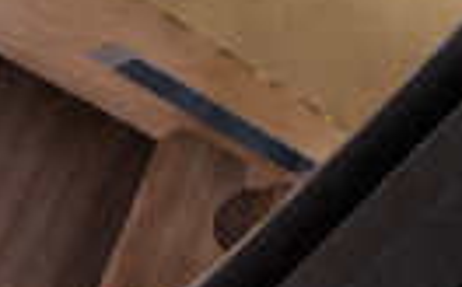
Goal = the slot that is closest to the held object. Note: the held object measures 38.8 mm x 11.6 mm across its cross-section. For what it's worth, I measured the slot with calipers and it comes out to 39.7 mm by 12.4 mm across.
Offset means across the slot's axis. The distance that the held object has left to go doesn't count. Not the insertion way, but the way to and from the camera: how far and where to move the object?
18.0 mm closer to the camera

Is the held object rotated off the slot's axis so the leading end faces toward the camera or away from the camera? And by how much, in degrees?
away, 2°

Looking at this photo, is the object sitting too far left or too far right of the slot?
It's sitting too far right.

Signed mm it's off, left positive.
-9.7 mm

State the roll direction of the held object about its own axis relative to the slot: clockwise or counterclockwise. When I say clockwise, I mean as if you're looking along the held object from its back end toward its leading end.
counterclockwise
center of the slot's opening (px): (220, 120)
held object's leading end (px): (255, 174)
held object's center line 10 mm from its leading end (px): (237, 220)
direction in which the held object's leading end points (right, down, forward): [0.36, -0.93, 0.07]
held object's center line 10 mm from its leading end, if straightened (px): (236, 220)
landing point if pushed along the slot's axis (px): (259, 164)
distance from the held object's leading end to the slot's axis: 20.5 mm
